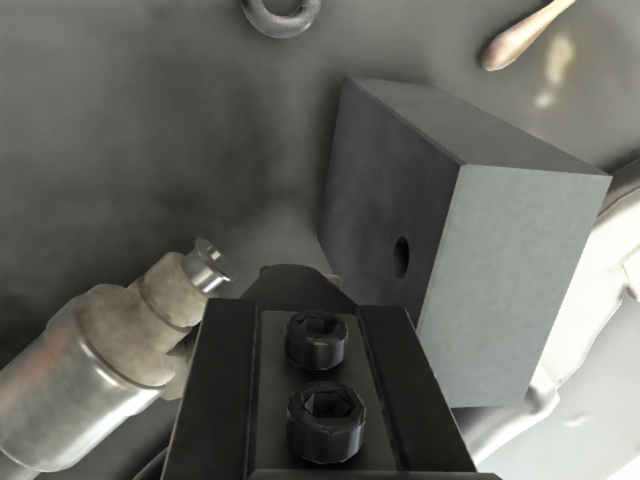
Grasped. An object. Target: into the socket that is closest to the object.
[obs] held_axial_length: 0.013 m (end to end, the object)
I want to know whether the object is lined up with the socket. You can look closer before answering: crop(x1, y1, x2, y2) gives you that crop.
crop(290, 190, 450, 350)
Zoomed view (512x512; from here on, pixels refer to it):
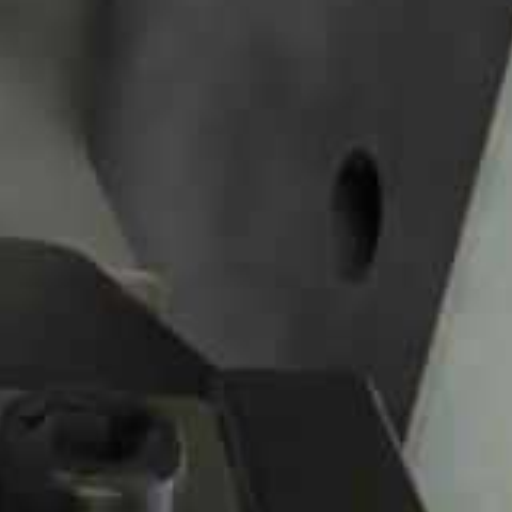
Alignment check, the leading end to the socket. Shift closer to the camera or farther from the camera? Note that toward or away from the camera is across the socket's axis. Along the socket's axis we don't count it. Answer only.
closer
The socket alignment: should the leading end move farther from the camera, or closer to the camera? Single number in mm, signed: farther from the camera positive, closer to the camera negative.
-17.6
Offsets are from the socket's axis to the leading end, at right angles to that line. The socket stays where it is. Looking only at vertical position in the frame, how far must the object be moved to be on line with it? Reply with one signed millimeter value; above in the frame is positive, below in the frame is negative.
+4.7 mm
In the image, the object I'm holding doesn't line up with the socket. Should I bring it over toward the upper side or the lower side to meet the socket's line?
upper
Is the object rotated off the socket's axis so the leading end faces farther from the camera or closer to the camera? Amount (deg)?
closer, 12°
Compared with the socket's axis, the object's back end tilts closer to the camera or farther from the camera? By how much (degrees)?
farther, 12°
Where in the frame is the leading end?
(165, 313)
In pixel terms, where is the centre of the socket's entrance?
(355, 216)
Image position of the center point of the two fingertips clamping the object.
(1, 263)
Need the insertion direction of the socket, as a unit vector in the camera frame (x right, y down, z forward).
[0.97, 0.04, 0.26]
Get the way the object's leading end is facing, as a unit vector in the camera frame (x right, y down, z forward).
[1.00, 0.04, 0.05]
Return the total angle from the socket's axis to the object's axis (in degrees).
12°
